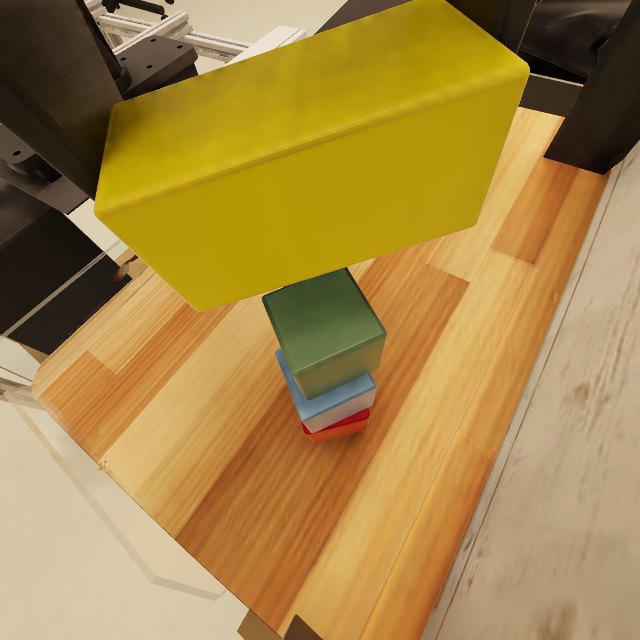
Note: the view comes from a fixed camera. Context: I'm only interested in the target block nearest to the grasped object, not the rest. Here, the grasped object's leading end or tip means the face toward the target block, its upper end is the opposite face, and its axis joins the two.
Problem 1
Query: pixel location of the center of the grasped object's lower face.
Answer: [319, 224]

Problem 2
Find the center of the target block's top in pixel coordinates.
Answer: [320, 313]

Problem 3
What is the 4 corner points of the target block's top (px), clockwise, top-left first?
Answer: [259, 295], [343, 260], [388, 333], [293, 376]

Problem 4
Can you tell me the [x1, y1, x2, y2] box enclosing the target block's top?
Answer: [259, 260, 388, 376]

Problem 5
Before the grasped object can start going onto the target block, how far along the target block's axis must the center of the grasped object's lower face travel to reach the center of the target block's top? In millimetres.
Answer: 27.7 mm

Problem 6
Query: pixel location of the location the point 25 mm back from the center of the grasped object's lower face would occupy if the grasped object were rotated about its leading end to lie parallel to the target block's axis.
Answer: [303, 108]

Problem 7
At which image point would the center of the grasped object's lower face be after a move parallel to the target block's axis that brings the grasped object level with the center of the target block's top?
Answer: [328, 291]

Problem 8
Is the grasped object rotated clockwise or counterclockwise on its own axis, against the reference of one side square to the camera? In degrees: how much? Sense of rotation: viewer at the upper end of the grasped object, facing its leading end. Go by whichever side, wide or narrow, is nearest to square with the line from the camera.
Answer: counterclockwise, 3°

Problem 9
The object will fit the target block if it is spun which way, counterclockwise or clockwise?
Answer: counterclockwise

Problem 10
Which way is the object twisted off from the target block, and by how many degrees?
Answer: Clockwise, 10°

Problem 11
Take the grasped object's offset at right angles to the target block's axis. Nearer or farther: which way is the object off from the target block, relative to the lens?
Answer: Farther

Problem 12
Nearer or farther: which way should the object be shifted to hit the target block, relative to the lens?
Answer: Nearer

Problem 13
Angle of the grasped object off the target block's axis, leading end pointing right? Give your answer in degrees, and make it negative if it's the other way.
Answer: +5

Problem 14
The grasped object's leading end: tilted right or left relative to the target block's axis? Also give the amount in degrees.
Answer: right, 5°

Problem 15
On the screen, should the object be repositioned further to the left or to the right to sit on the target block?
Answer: It should be repositioned further to the left.

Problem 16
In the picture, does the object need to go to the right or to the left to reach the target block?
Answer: It needs to go to the left.
